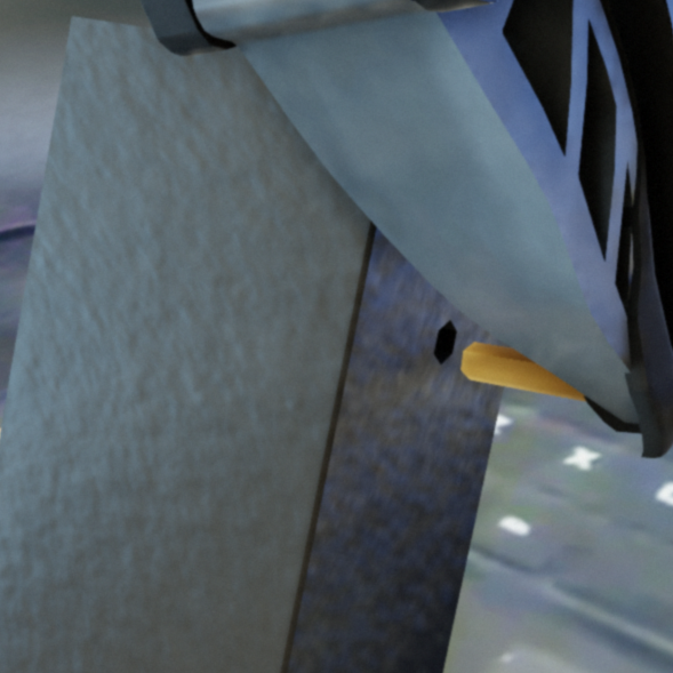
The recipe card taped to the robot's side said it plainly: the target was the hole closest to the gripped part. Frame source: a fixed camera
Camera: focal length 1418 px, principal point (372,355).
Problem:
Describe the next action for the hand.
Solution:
Swing the gripped part's back end 3.7° toward the bottom of the picture and 11.3° to the far side, pivoting on its leading end. Shift the gripped part 1.4 mm toward the top of the picture and 1.5 mm to the near side. Then push it straight in.
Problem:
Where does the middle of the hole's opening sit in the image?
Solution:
(445,342)
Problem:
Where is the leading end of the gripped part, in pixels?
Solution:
(471,360)
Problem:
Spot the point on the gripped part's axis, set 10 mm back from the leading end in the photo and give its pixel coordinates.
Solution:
(538,372)
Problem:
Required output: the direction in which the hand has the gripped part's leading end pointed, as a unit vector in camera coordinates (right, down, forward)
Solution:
[-0.76, -0.14, 0.64]
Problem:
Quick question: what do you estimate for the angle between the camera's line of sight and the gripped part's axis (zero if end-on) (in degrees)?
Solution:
54.2
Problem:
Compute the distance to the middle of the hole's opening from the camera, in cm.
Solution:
17.9 cm
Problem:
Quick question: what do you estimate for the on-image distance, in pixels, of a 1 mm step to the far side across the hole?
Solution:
3.5
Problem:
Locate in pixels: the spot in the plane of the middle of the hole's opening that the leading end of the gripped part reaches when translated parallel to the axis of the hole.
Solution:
(447,354)
